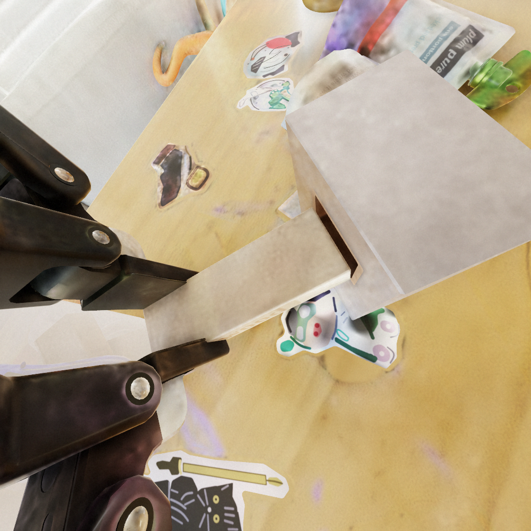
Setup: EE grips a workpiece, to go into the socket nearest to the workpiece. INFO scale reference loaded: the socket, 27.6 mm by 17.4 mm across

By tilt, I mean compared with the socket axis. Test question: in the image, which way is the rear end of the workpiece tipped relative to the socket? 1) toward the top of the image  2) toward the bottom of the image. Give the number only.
2
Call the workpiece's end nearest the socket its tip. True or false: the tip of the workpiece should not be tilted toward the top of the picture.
True
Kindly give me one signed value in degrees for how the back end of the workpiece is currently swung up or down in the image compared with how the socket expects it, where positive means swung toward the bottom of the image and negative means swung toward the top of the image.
+3°
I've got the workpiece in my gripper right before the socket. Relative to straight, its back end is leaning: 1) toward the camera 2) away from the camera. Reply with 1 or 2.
2
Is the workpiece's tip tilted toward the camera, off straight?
Yes.
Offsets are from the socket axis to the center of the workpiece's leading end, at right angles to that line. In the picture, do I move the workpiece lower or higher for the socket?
Move it higher in the picture.
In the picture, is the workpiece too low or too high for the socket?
It's too low in the picture.
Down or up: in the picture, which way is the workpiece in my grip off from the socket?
down
